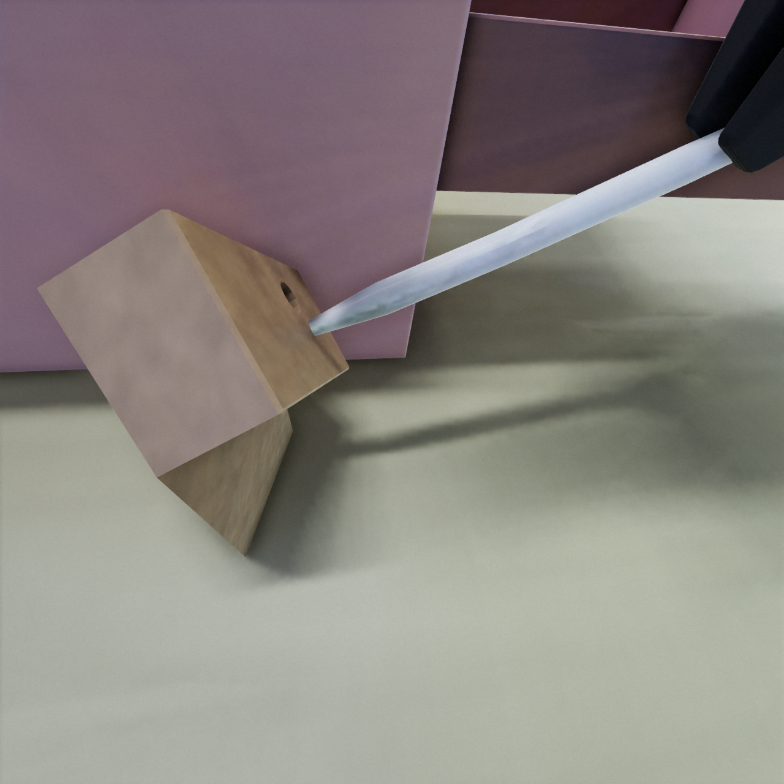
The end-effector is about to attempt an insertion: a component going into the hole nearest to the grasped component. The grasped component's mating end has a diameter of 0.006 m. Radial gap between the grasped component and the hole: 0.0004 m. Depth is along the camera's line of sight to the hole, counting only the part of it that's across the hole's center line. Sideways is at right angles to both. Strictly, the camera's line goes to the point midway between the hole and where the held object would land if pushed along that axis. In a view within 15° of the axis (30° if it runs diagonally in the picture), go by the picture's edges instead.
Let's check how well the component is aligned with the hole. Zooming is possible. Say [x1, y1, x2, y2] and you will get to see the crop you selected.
[250, 250, 460, 460]
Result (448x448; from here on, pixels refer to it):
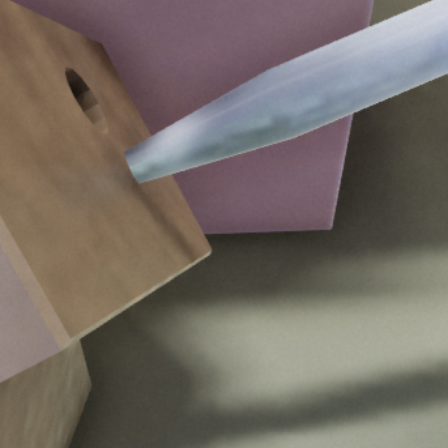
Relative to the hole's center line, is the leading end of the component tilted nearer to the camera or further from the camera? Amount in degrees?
5° nearer
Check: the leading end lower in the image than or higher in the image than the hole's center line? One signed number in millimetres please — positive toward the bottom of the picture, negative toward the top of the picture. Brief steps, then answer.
Leading end at [131, 168], hole at [87, 100]
Gap along the axis ≈ 1.1 mm
Pushed straight in, it lands at [122, 173]
Its miss has a component of 80.5 px toward the bottom of the picture
Scale that way ≈ 11.22 px/mm
Offset = 80.5 / 11.22 = 7.2 mm
Answer: 7.2
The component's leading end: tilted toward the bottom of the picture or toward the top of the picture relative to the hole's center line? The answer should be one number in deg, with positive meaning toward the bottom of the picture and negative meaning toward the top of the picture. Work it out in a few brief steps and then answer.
Leading end at [131, 168]
20 mm back along its center line: [329, 80]
If it were straight, that would be at [323, 63]
The difference has a component of 19.3 px toward the bottom of the picture
At about 11.32 px/mm, that's 19.3 / 11.32 = 1.7 mm
Its rear end leans asin(1.7 / 20) = 5° that way, so its leading end points toward the top of the picture
Answer: -5
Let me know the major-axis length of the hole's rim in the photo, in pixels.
78
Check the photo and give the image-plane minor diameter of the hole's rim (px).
18
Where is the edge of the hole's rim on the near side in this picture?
[78, 103]
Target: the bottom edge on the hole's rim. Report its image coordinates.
[106, 133]
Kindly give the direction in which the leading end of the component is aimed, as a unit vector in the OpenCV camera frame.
[-0.92, 0.40, 0.02]
